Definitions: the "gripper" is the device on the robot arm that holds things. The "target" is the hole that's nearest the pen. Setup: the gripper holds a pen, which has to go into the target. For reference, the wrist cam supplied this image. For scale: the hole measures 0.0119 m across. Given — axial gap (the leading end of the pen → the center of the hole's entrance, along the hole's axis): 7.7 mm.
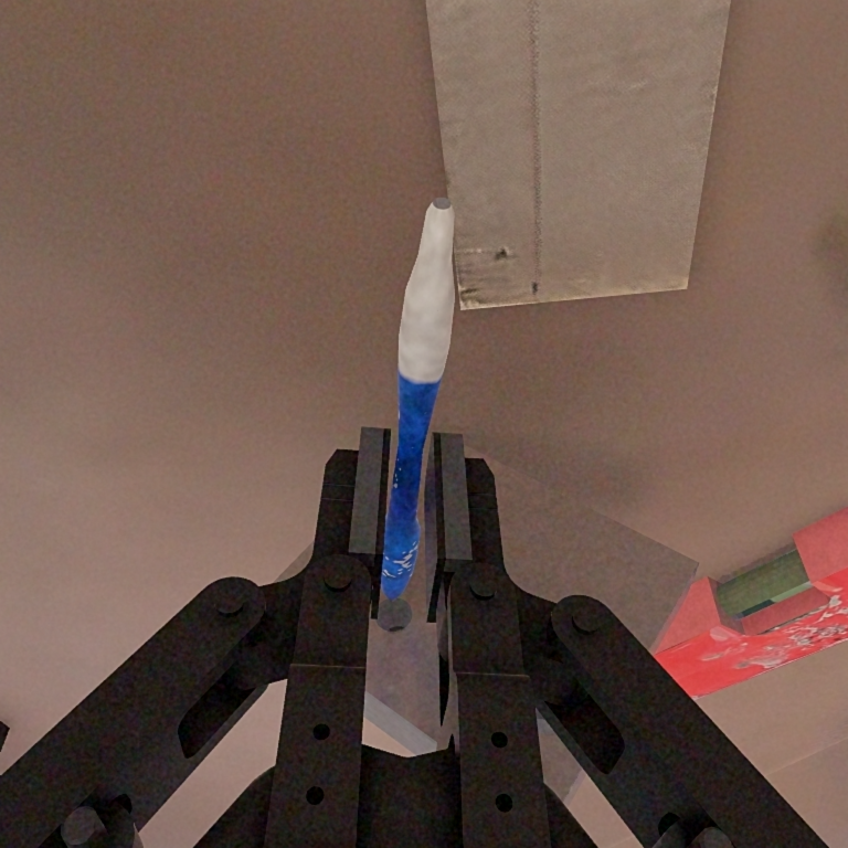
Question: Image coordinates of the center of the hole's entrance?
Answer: x=393, y=614
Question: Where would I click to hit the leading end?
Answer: x=391, y=599
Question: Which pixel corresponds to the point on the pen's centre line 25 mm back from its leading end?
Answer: x=396, y=564
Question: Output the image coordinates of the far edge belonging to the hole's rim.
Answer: x=390, y=597
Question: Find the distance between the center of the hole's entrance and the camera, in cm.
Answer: 25.0 cm
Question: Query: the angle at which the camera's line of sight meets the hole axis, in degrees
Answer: 30
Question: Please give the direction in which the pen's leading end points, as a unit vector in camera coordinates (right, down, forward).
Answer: [-0.09, 0.59, 0.81]
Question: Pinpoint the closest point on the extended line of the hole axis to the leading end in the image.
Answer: x=391, y=601
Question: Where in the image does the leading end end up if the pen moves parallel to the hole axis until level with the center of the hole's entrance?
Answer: x=393, y=612
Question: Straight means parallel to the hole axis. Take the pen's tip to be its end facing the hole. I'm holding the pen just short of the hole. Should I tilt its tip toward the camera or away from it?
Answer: Toward the camera.
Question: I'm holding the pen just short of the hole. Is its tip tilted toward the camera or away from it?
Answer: Away from the camera.
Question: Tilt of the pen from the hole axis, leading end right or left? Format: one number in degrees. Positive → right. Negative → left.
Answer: -7
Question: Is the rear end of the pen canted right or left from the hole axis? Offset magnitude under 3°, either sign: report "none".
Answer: right
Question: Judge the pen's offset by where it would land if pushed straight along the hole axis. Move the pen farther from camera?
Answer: No
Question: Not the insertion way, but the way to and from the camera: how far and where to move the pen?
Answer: 0.8 mm closer to the camera
